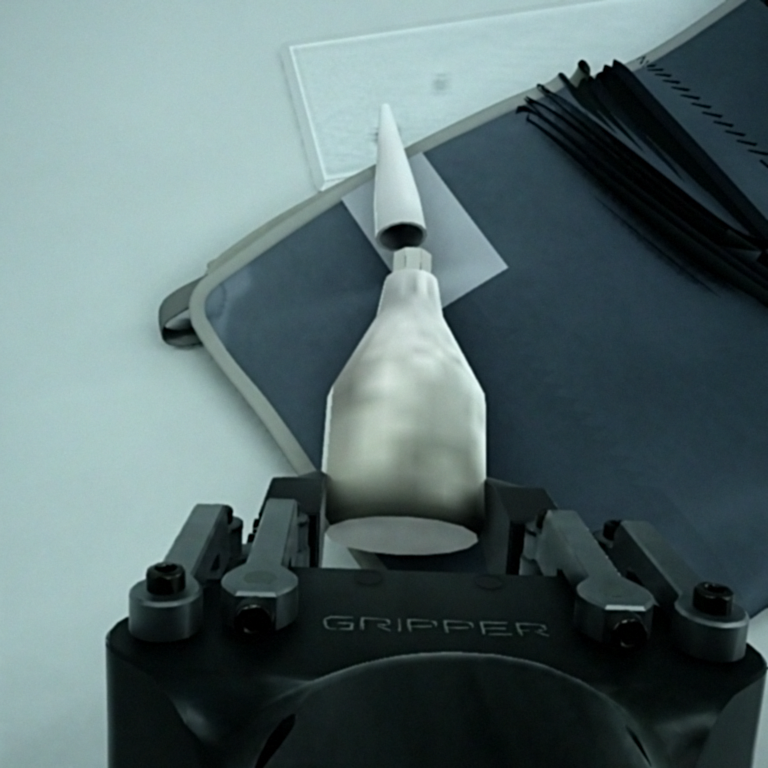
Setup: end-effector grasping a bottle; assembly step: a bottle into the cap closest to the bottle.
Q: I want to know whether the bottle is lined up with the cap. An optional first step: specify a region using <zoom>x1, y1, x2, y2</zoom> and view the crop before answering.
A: <zoom>320, 210, 510, 400</zoom>
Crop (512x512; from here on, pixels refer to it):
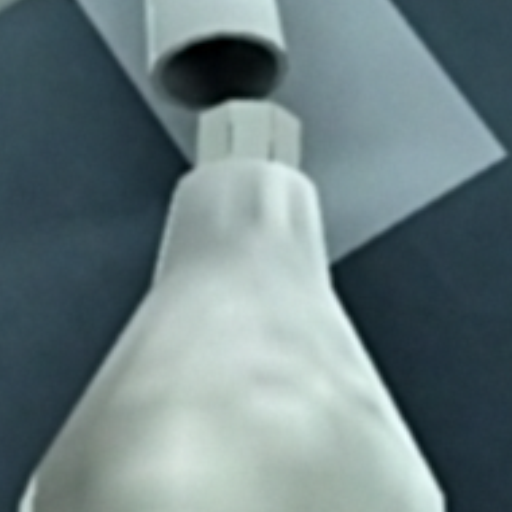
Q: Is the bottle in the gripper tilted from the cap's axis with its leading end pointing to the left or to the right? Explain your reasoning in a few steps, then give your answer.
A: Leading end at [248, 128]
30 mm back along its center line: [239, 369]
If it were straight, that would be at [280, 368]
The difference has a component of 40.7 px to the left
At about 9.47 px/mm, that's 40.7 / 9.47 = 4.3 mm
Its rear end leans asin(4.3 / 30) = 8° that way, so its leading end points to the right
=> Right
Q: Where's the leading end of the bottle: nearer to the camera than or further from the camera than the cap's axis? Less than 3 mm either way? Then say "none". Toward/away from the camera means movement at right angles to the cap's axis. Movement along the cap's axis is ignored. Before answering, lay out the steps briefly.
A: Leading end at [248, 128], cap at [219, 72]
Gap along the axis ≈ 7.4 mm
Pushed straight in, it lands at [241, 73]
Its miss has a component of 3.8 px further from the camera
Scale that way ≈ 5.03 px/mm
Offset = 3.8 / 5.03 = 0.8 mm
=> none
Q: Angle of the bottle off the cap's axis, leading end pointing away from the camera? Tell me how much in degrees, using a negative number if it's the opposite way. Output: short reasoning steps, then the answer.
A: If it were straight, the bottle would be seen about 58° from end-on
It's seen about 57° from end-on
Its rear end leans 58 - 57 = 1° nearer to the camera, so its leading end points further from the camera
=> 1
